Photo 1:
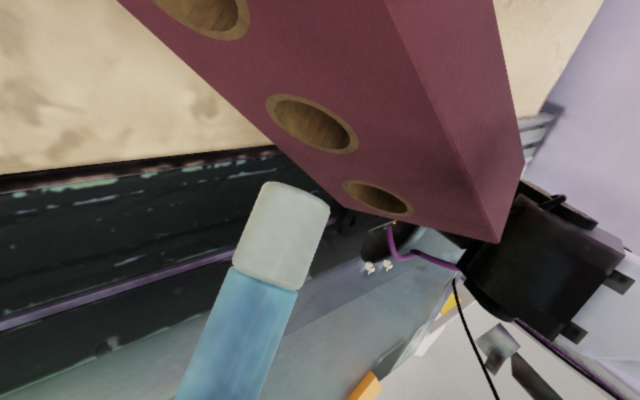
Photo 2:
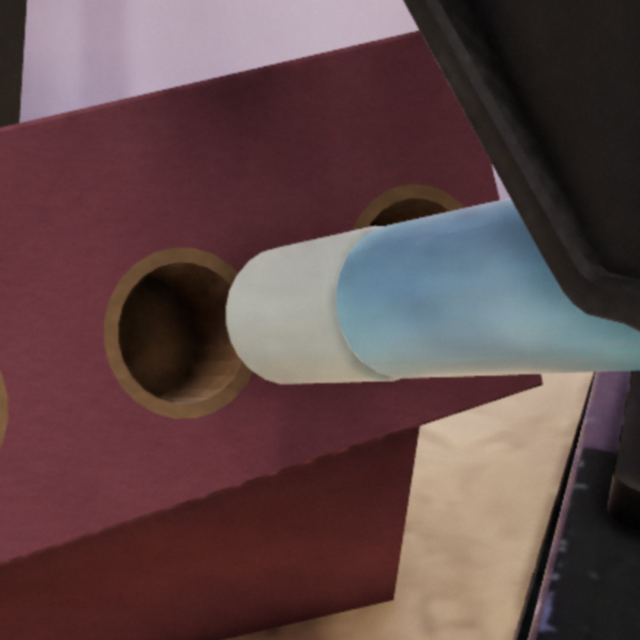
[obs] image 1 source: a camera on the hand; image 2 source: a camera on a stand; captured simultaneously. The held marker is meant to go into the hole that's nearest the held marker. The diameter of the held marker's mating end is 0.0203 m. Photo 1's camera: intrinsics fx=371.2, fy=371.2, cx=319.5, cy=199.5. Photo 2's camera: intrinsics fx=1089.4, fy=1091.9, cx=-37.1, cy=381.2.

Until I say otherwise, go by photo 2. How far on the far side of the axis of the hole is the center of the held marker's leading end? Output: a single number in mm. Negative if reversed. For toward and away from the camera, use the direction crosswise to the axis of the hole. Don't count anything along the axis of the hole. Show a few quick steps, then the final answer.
Photo 2: leading end at (278,316), hole at (184,333)
Photo 1: leading end at (298,193), hole at (311,126)
Let g be the gap along the axis, d the offset away from photo 2's camera, and s the offset downward in photo 2
s ≈ -1.0 mm
In photo 2 it looks 14.1 mm out along the axis: 0.43 g + 0.9 d + 0.01 s = 14.1
In photo 1 it looks 18.3 mm out along the axis: 0.92 g + 0.31 d + 0.24 s = 18.3
Solving: g = 17.7 mm, d = 7.2 mm
Answer: 7.2
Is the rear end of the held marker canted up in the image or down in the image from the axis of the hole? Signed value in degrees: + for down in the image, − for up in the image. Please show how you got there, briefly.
Leading end at (278,316)
30 mm back along its center line: (423,298)
If it were straight, that would be at (403,302)
The difference has a component of 2.0 px up in the image
At about 8.01 px/mm, that's 2.0 / 8.01 = 0.2 mm
Its rear end leans asin(0.2 / 30) = 0° that way
Answer: 0
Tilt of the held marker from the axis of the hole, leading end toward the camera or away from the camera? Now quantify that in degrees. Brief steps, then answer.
If it were straight, the held marker would be seen about 30° from end-on
It's seen about 36° from end-on
Its rear end leans 36 - 30 = 6° away from the camera, so its leading end points toward the camera
Answer: Toward, 6°
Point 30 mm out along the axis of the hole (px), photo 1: (263,222)
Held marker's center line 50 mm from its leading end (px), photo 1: (228,368)
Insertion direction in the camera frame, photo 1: [0.41, -0.88, 0.24]
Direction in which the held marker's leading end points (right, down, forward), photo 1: [0.36, -0.92, 0.16]
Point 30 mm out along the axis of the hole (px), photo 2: (278,323)
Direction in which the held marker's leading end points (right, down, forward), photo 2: [-0.33, 0.02, 0.94]
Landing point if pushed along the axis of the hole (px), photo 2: (223,323)
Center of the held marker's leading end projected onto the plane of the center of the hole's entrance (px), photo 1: (324,141)
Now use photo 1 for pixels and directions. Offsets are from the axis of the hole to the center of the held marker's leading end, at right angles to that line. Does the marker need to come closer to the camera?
Yes.
